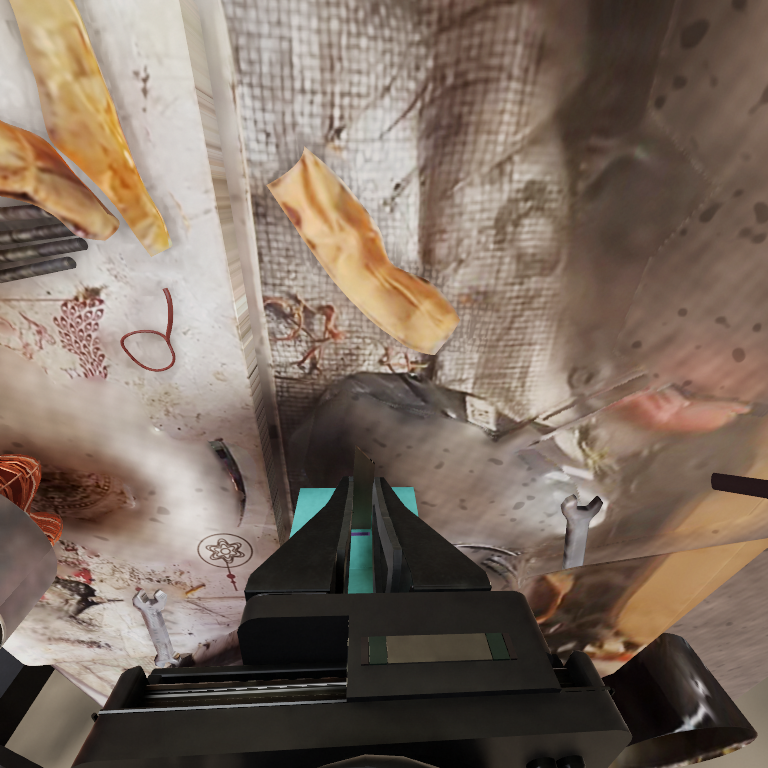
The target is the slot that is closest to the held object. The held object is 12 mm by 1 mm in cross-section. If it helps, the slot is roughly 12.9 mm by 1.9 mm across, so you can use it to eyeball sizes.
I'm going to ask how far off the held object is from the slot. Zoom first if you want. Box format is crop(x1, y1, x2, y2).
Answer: crop(310, 450, 410, 550)
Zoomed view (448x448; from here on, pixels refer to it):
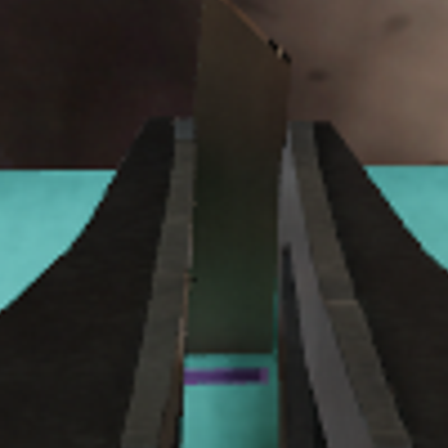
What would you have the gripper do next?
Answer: Swing the held object's back end 5.2 deg away from the camera, pivoting on its leading end. Shift the held object 1.8 mm left and 2.5 mm toward the camera. Then push it straight in.
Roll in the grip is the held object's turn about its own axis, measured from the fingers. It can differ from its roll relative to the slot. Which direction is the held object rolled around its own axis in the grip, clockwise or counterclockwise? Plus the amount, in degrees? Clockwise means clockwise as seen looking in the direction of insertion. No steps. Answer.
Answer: counterclockwise, 0.1 deg
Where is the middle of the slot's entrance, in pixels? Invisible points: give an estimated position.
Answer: [208, 376]
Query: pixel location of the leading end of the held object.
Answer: [223, 351]
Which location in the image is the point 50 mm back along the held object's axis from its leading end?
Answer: [235, 81]
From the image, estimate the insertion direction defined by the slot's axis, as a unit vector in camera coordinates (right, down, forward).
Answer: [-0.04, 0.87, 0.50]
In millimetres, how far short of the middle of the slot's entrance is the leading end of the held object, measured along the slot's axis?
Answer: 1.2 mm
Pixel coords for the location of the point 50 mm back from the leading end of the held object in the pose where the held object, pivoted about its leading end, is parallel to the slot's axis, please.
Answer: [226, 49]
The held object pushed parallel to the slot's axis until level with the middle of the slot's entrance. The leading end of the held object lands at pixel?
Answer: [223, 357]
